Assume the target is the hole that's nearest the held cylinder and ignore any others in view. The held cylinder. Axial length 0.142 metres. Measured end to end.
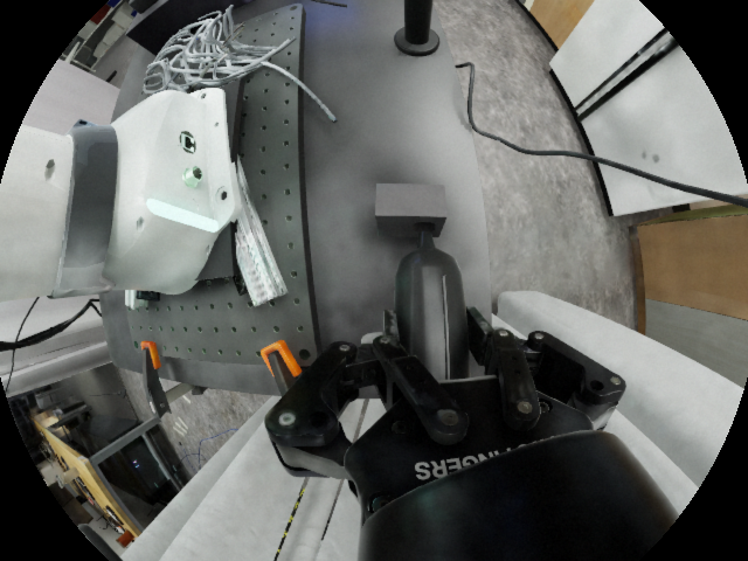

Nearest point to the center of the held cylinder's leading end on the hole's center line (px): (424, 234)
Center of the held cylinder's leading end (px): (425, 234)
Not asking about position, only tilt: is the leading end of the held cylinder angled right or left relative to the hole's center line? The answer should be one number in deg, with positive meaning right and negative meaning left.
-2
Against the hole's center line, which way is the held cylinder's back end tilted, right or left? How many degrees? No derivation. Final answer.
Right, 2 degrees
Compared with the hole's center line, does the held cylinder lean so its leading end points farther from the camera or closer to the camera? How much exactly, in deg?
Farther, 8 degrees
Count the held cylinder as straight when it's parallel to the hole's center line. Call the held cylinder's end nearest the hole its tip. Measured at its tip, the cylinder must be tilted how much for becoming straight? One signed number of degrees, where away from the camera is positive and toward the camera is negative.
-8°
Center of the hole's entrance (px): (424, 227)
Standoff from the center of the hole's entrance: 5.8 mm
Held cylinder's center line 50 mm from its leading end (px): (428, 299)
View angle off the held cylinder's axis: 58 degrees
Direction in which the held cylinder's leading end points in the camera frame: [0.03, -0.93, 0.37]
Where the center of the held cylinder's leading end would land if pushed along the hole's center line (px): (424, 227)
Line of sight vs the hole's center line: 65 degrees
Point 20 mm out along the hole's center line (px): (425, 252)
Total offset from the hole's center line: 0.3 mm
